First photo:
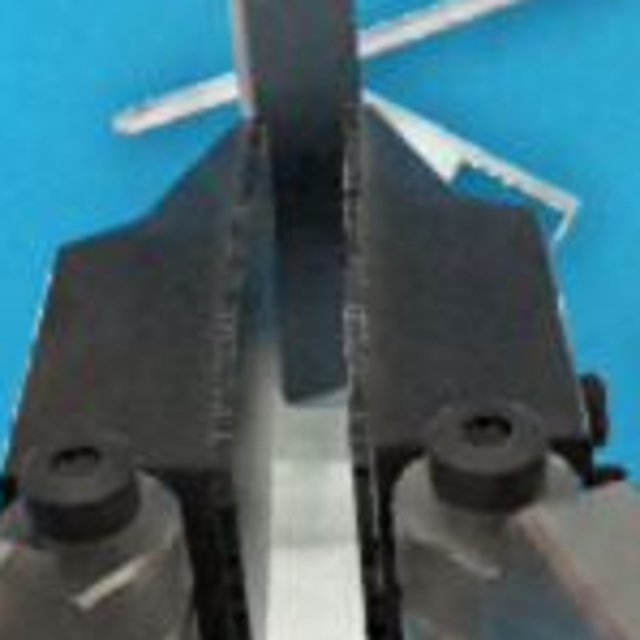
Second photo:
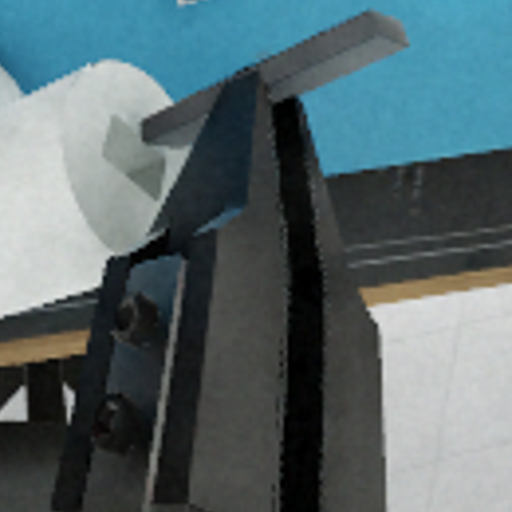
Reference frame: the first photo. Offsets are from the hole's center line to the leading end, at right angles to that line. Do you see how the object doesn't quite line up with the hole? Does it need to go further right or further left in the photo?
It needs to go further left.
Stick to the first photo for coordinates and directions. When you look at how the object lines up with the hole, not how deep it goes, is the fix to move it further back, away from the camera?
No
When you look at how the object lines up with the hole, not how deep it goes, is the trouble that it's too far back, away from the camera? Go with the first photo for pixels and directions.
Yes
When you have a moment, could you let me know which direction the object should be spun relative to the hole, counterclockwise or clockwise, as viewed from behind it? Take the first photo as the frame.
Clockwise
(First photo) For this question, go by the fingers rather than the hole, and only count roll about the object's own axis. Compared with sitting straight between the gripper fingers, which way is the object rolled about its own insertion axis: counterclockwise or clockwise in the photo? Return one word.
counterclockwise
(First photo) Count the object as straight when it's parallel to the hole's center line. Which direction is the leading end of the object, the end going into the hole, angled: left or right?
right
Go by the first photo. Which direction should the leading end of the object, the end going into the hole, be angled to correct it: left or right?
left
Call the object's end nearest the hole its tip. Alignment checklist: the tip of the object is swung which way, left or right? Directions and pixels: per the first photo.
right
